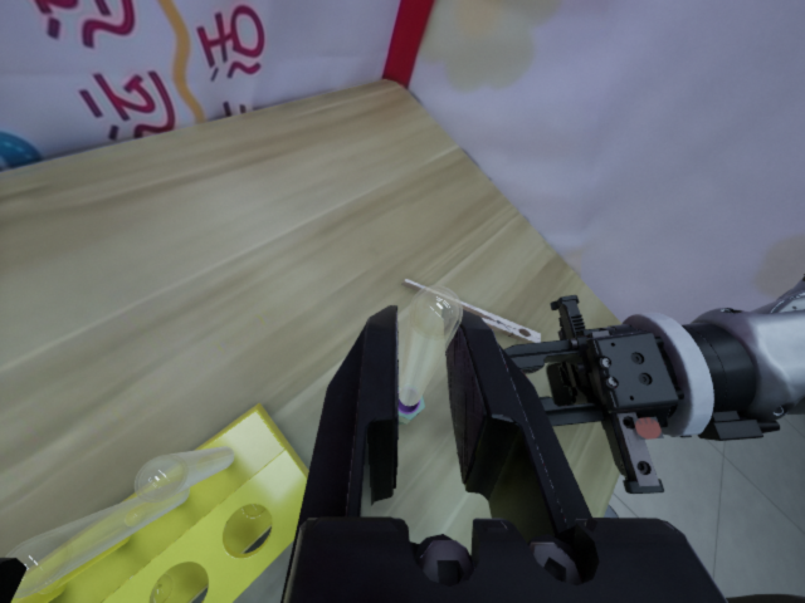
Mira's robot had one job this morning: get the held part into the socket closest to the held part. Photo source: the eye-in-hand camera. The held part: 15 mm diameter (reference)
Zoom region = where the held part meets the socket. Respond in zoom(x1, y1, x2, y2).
zoom(360, 330, 490, 460)
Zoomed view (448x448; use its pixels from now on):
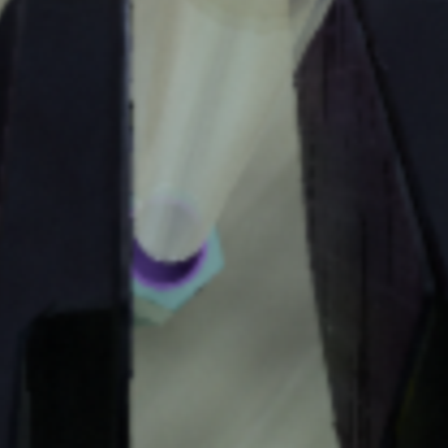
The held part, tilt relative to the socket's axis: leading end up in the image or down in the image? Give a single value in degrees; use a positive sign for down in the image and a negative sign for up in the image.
0.9
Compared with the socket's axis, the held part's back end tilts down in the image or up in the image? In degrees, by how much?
0.9 degrees up
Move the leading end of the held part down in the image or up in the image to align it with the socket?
down
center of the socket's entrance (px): (163, 242)
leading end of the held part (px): (170, 222)
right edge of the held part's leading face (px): (208, 222)
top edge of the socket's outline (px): (163, 202)
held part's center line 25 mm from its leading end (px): (177, 200)
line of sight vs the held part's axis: 8.6 degrees
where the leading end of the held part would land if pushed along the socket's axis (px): (165, 233)
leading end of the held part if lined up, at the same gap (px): (168, 231)
